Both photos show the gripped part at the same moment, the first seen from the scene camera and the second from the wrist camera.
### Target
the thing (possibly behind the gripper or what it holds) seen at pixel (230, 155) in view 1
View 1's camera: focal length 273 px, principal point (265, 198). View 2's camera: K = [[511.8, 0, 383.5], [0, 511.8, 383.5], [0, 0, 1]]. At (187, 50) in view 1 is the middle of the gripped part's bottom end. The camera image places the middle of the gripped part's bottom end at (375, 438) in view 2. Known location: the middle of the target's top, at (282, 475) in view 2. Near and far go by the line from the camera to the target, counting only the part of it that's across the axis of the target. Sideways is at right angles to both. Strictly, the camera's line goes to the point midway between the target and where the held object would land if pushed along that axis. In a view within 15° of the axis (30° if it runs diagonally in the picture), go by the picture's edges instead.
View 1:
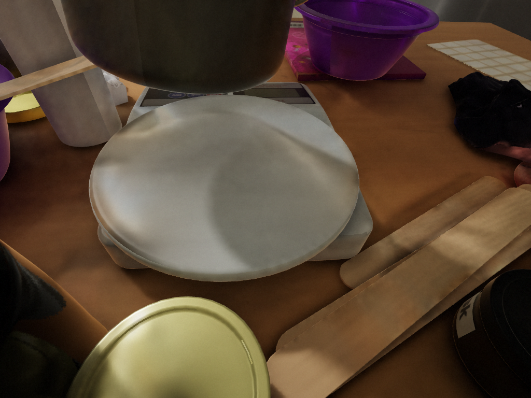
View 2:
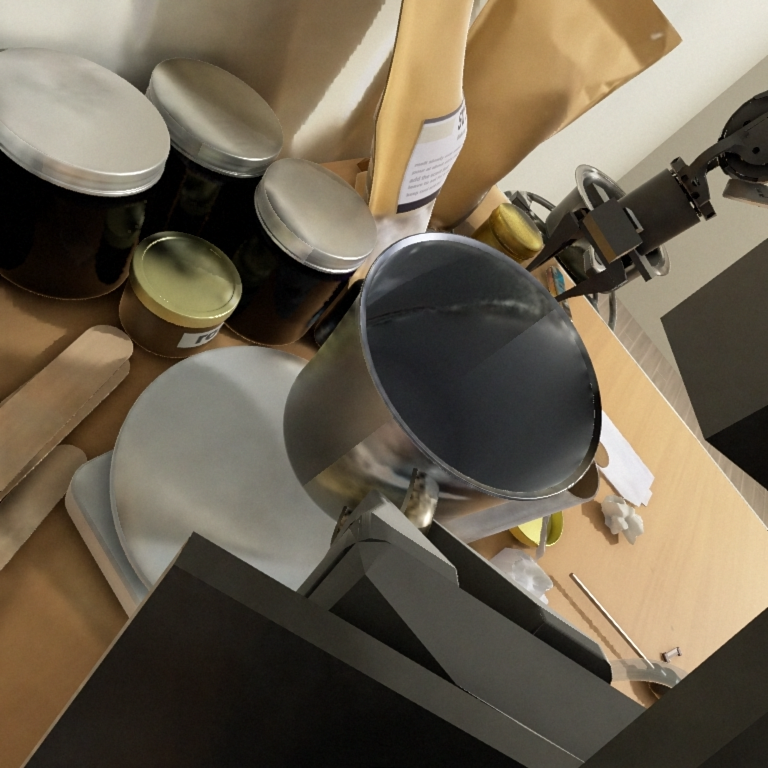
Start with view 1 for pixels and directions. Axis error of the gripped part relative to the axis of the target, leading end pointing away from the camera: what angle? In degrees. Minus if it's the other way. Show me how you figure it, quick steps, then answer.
Leading end at (187, 50)
10 mm back along its center line: (186, 27)
If it were straight, that would be at (183, 26)
The difference has a component of 0.2 px towards the camera
At about 0.7 px/mm, that's 0.2 / 0.7 = 0.3 mm
Its tail end leans asin(0.3 / 10) = 2° that way, so its leading end points away from the camera
So: 2
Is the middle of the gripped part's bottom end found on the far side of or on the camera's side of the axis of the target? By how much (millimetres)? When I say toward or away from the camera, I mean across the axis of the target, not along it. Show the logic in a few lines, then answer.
View 1: leading end at (187, 50), target at (230, 155)
View 2: leading end at (375, 438), target at (282, 475)
Let g be the gap along the axis, d the offset away from view 1's camera, and s the offset to the right in view 1
s ≈ -17.5 mm
In view 1 it looks 50.5 mm out along the axis: 0.78 g + 0.62 d + 0.04 s = 50.5
In view 2 it looks 13.6 mm across the axis (down is positive): 1.0 d + 0.01 s = 13.6
Solving: g = 54.7 mm, d = 13.8 mm
So: 13.8 mm to the far side
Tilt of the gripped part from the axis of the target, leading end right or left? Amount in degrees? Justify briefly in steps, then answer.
Leading end at (187, 50)
10 mm back along its center line: (186, 27)
If it were straight, that would be at (183, 26)
The difference has a component of 2.9 px right
At about 2.26 px/mm, that's 2.9 / 2.26 = 1.3 mm
Its tail end leans asin(1.3 / 10) = 7° that way, so its leading end points left
So: 7° left
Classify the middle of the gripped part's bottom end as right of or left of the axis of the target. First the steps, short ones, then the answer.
Leading end at (187, 50), target at (230, 155)
Gap along the axis ≈ 54.5 mm
Pushed straight on, it lands at (200, 143)
Its miss has a component of 28.7 px left
Scale that way ≈ 1.64 px/mm
Offset = 28.7 / 1.64 = 17.5 mm
So: left
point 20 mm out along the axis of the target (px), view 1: (228, 126)
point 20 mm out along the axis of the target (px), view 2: (299, 462)
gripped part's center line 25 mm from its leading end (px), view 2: (402, 419)
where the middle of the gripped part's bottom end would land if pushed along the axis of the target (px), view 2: (320, 477)
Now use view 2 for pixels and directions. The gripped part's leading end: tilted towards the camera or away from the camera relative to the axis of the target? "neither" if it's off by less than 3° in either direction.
away
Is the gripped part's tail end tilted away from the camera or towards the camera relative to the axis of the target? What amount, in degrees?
7° towards
